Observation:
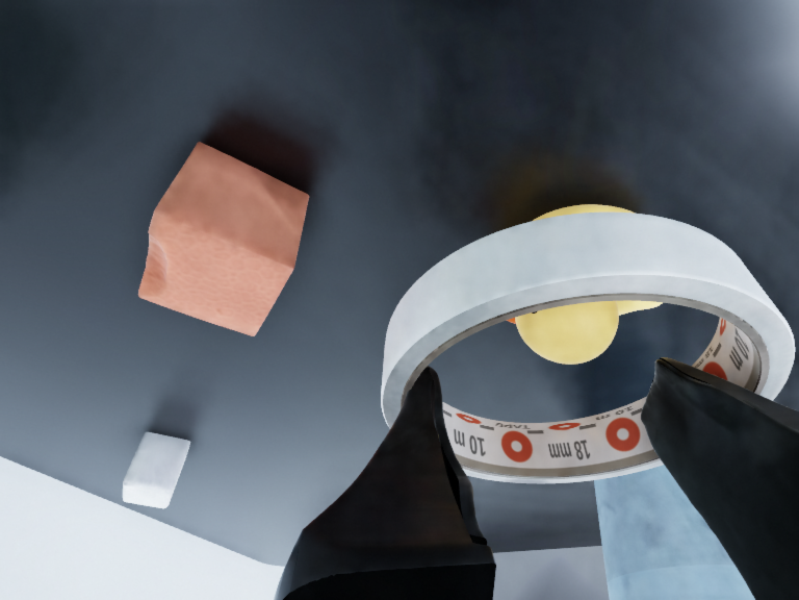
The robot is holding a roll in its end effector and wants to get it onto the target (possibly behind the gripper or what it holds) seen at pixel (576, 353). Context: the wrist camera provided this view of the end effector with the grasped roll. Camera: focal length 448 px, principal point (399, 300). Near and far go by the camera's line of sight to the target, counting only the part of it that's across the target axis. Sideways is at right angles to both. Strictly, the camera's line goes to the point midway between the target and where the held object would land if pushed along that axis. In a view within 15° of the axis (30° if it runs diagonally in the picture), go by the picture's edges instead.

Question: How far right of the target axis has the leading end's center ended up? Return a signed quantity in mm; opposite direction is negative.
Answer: -5.4
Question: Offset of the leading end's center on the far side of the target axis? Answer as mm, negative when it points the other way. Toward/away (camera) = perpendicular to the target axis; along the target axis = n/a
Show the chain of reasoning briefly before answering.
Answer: Leading end at (553, 350), target at (576, 353)
Gap along the axis ≈ 2.5 mm
Pushed straight on, it lands at (551, 342)
Its miss has a component of 15.7 px toward the camera
Scale that way ≈ 2.13 px/mm
Offset = 15.7 / 2.13 = 7.4 mm
So: -7.4
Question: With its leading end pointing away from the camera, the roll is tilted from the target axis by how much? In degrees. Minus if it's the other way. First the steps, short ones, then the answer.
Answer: If it were straight, the roll would be seen about 56° from end-on
It's seen about 54° from end-on
Its tail end leans 56 - 54 = 2° toward the camera, so its leading end points away from the camera
So: 2
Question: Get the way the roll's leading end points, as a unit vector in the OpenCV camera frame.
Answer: [0.03, -0.72, 0.69]
